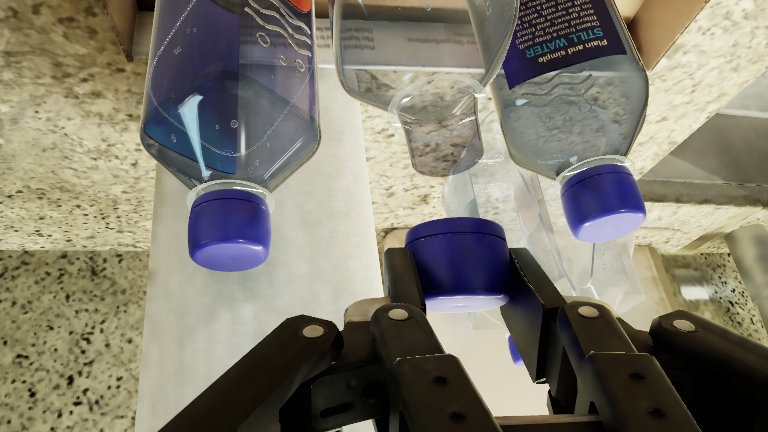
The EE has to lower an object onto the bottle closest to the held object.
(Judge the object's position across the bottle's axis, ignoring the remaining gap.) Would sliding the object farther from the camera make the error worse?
Yes
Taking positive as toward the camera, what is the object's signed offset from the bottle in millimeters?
-2.2 mm
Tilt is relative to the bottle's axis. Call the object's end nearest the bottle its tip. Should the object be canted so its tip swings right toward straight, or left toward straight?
Left
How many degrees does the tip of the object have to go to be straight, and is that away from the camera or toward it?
8°, away from the camera
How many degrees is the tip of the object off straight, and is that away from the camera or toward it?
8°, toward the camera
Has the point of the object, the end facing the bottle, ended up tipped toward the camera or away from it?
Toward the camera
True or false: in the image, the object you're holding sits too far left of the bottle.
True
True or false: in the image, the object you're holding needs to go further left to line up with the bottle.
False
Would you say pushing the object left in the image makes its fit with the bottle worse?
Yes
